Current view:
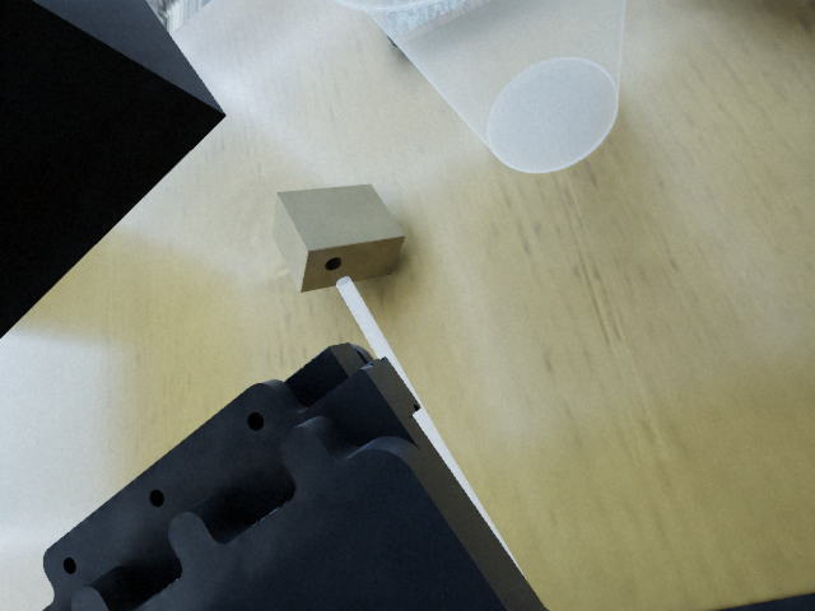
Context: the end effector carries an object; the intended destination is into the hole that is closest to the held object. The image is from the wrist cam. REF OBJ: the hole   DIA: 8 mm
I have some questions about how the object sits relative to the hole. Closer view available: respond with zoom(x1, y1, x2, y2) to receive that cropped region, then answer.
zoom(280, 190, 430, 340)
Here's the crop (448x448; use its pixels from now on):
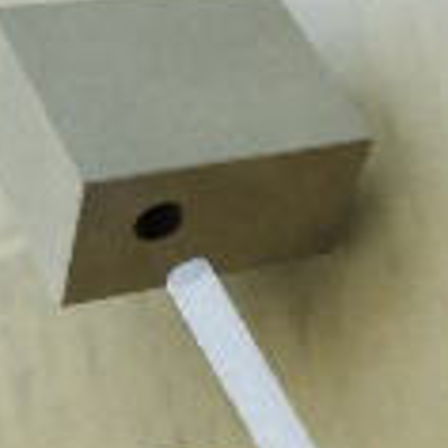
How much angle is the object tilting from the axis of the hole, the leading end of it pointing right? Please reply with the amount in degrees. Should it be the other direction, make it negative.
-1
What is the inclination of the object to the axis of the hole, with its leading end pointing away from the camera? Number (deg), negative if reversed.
-4
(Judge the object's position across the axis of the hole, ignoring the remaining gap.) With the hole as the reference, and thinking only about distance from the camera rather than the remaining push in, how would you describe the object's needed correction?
Further from the camera
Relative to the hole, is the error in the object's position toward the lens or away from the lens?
Toward the lens
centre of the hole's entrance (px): (159, 221)
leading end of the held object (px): (187, 274)
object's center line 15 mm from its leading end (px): (235, 357)
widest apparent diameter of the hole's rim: 55 px
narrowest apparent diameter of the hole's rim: 32 px
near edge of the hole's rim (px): (151, 207)
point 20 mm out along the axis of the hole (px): (215, 322)
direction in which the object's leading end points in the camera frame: [-0.49, -0.77, 0.40]
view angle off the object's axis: 60 deg
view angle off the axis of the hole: 53 deg
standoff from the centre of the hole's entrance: 14.2 mm
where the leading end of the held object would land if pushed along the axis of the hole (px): (148, 203)
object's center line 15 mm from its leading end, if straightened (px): (232, 355)
